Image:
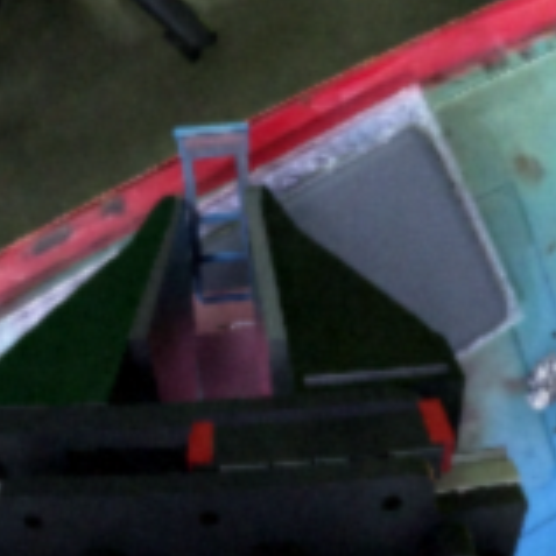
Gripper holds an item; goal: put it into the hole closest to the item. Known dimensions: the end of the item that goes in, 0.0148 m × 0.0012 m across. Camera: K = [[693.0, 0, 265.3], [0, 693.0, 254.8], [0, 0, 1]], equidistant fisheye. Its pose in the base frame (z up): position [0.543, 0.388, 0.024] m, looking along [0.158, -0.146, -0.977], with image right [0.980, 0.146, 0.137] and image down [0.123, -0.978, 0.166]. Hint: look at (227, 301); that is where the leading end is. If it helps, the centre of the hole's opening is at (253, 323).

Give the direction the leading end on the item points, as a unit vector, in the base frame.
[0.23, -0.96, -0.16]
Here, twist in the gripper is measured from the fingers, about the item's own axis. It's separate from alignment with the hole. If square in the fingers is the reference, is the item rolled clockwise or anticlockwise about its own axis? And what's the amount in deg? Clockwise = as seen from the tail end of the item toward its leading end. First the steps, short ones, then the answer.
Across its leading end, its midline runs from (198, 303) to (256, 299)
Square in the fingers, that would run from (197, 303) to (256, 299)
So it's rolled about 1° clockwise
=> 1 degree clockwise
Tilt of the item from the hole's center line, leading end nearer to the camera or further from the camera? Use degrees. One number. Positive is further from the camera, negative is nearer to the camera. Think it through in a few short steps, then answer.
If it were straight, the item would be seen about 76° from end-on
It's seen about 67° from end-on
Its tail end leans 76 - 67 = 9° nearer to the camera, so its leading end points further from the camera
=> 9
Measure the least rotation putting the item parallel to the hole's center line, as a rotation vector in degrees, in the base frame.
[-9, -2, -1]
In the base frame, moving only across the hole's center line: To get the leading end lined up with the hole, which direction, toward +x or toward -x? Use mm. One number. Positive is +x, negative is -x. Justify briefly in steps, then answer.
Move to the right ≈ 5.9 mm, along [0.97, 0.22, 0.08]
Move further from the camera ≈ -3.1 mm, along [0.08, 0.02, -1.00]
x: 5.9 × 0.97 + -3.1 × 0.08 = 5.5 mm
=> 5.5
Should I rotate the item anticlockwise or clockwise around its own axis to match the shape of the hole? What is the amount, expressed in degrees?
6 degrees anticlockwise
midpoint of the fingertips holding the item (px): (221, 241)
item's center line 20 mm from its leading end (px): (219, 221)
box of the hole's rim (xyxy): [220, 318, 287, 327]
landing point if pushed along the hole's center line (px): (229, 321)
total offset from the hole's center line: 6.7 mm
